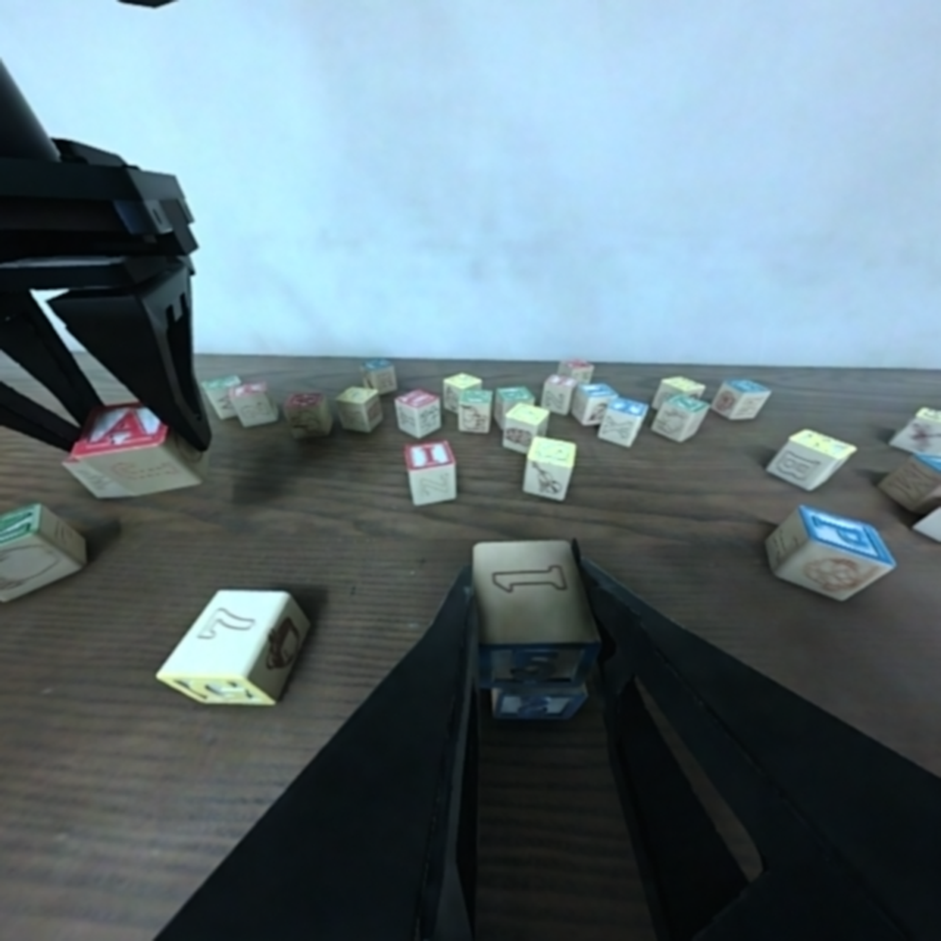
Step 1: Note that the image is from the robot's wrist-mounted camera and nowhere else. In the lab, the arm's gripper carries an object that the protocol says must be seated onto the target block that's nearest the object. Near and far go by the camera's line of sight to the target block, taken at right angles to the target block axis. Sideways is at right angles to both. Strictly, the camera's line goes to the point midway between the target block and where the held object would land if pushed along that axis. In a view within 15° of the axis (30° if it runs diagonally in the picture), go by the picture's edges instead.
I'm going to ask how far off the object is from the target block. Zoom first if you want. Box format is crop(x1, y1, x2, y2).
crop(410, 540, 650, 780)
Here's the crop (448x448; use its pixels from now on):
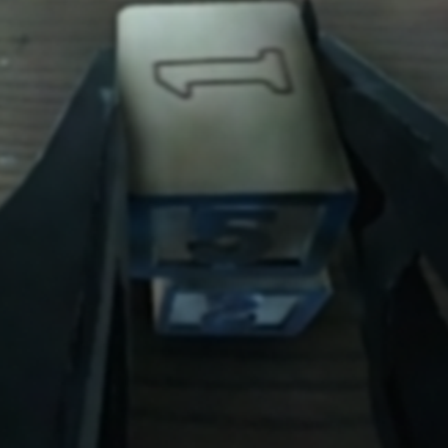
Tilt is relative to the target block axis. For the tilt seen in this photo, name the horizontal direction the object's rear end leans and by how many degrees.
Left, 4.2°
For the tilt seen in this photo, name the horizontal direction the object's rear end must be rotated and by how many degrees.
Right, 4.2°
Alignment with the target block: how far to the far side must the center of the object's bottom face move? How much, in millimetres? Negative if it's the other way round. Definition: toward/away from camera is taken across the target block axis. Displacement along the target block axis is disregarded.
4.4
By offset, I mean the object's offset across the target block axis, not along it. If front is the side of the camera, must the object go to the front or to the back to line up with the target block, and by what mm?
To the back, 4.4 mm.
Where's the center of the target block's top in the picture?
[235, 194]
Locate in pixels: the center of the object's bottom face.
[211, 178]
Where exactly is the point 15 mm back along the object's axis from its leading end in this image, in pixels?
[215, 136]
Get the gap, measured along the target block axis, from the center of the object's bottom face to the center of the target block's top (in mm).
11.2
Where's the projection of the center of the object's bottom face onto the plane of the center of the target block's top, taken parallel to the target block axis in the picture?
[204, 204]
